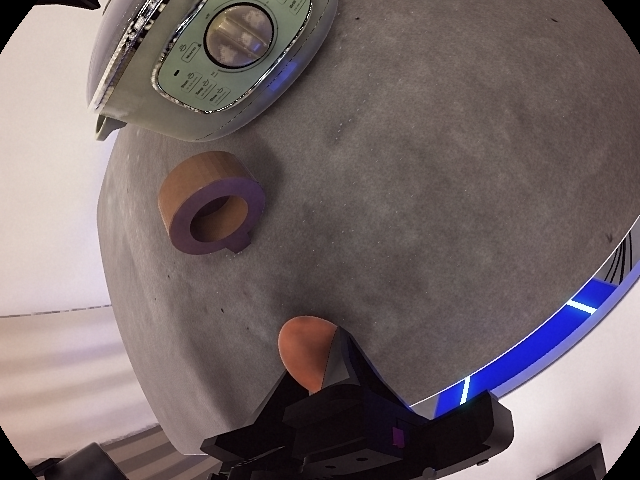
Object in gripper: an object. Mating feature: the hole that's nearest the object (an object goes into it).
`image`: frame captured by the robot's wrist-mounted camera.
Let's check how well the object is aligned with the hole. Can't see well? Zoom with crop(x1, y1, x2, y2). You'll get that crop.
crop(70, 120, 370, 420)
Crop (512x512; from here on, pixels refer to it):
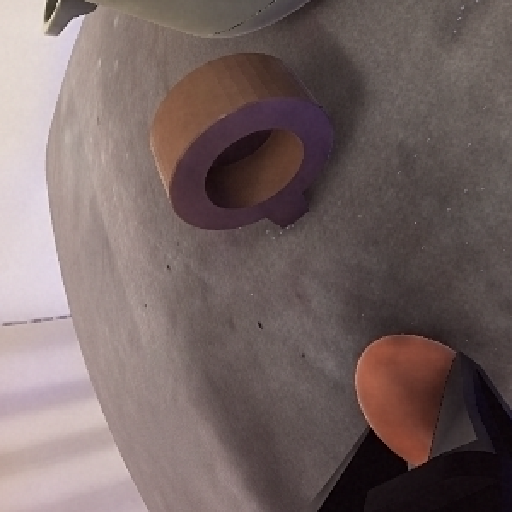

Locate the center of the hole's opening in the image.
x=255, y=171

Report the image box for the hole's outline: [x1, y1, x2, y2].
[204, 128, 303, 208]

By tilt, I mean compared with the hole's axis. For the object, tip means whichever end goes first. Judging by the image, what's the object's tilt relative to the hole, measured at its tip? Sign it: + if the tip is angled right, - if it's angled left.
-10.2°

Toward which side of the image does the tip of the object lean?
Left

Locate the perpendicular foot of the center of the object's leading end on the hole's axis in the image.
x=360, y=340

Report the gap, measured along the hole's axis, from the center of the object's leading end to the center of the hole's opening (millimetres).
79.2 mm

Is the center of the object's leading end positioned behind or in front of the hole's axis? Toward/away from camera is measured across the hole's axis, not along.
Behind

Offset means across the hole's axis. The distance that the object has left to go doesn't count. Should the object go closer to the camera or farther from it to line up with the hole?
Closer

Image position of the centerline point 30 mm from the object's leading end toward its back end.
x=427, y=402

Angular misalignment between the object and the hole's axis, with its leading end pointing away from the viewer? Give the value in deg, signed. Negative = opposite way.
0.8

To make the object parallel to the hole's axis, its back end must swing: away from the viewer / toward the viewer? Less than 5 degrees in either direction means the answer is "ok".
ok

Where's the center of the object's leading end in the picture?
x=368, y=347

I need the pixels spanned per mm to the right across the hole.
2.5

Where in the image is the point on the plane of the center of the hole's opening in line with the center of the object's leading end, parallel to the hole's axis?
x=270, y=193

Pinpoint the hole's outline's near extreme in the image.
x=237, y=139
